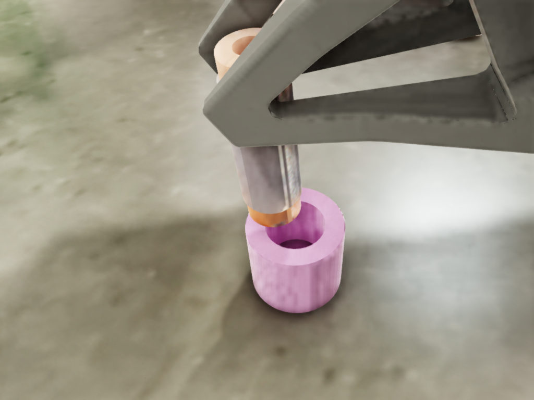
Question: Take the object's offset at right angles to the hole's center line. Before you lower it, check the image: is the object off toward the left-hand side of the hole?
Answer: Yes
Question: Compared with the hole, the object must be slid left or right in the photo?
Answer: Right
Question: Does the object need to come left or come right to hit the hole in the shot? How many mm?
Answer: Right, 6.1 mm
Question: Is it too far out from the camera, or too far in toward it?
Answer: Too far in toward the camera, 1.6 mm.
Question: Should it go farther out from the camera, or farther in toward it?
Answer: Farther out from the camera, 1.6 mm.
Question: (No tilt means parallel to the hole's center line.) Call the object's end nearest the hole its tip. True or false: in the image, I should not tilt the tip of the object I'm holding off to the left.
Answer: False
